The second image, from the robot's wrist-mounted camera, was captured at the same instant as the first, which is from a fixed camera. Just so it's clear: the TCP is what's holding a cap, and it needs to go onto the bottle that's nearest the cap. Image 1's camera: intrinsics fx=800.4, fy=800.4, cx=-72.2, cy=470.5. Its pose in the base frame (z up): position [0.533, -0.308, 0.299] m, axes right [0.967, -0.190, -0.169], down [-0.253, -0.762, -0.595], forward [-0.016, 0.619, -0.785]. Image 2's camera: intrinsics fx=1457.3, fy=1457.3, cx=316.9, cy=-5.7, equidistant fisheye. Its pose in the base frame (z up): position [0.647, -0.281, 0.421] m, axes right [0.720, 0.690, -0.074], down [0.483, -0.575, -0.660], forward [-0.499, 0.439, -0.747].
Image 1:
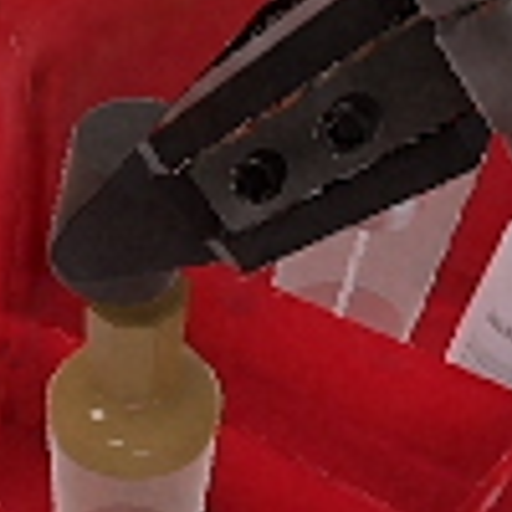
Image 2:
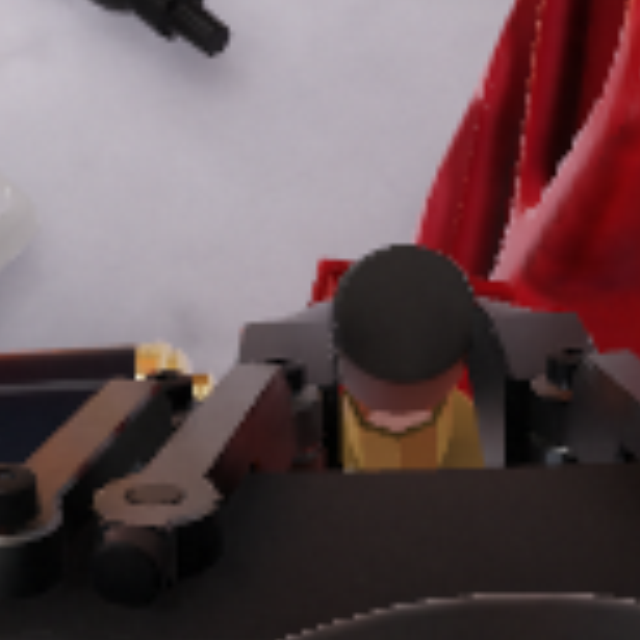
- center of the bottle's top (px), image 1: (136, 292)
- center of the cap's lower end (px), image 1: (110, 261)
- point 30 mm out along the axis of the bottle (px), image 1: (144, 127)
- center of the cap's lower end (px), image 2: (399, 350)
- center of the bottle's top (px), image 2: (396, 391)
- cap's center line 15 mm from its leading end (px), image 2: (402, 325)
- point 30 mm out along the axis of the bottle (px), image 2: (390, 302)
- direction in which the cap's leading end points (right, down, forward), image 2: [0.02, 0.48, 0.88]
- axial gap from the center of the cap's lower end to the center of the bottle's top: 4.5 mm
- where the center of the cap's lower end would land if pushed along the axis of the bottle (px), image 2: (400, 362)
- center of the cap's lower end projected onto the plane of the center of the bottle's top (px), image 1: (110, 281)
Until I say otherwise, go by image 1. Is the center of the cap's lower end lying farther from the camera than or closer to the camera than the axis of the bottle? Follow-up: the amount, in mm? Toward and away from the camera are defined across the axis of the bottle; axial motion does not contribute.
3.0 mm farther
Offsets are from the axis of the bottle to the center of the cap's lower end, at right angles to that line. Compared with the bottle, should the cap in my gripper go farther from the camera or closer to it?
It should go closer to the camera.
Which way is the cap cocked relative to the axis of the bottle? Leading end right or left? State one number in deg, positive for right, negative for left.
-13
